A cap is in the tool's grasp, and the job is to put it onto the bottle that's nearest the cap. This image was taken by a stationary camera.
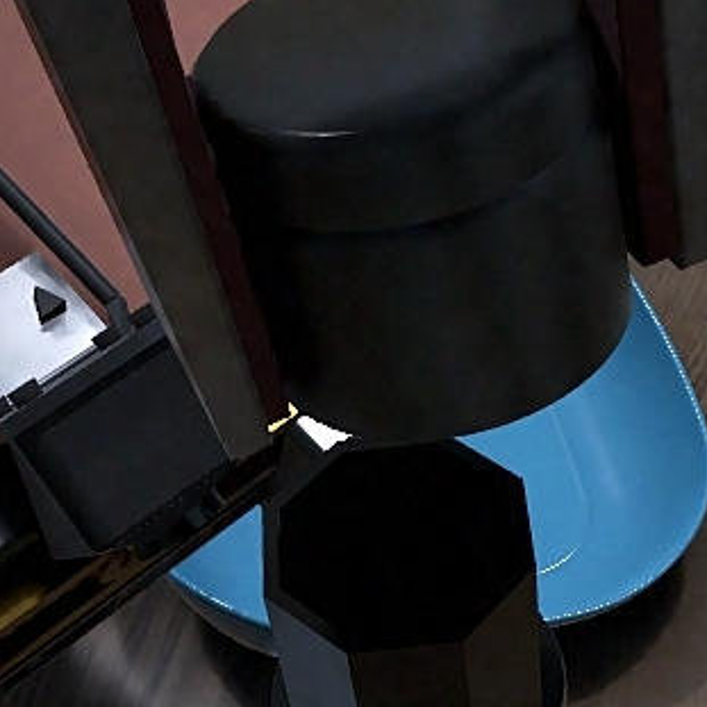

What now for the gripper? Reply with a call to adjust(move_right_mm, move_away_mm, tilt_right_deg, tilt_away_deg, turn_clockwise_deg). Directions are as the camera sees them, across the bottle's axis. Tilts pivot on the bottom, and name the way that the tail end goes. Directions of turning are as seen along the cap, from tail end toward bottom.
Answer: adjust(-6.6, -7.4, 6, -8, 0)

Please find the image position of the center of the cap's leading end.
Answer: (448,315)

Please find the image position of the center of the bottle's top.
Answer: (396,536)

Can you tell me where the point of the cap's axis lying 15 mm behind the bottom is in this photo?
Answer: (412,165)

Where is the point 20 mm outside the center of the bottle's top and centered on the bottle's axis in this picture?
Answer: (375,384)

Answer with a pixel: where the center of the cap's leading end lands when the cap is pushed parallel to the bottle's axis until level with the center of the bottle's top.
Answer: (461,464)

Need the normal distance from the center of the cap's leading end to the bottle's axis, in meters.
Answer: 0.010
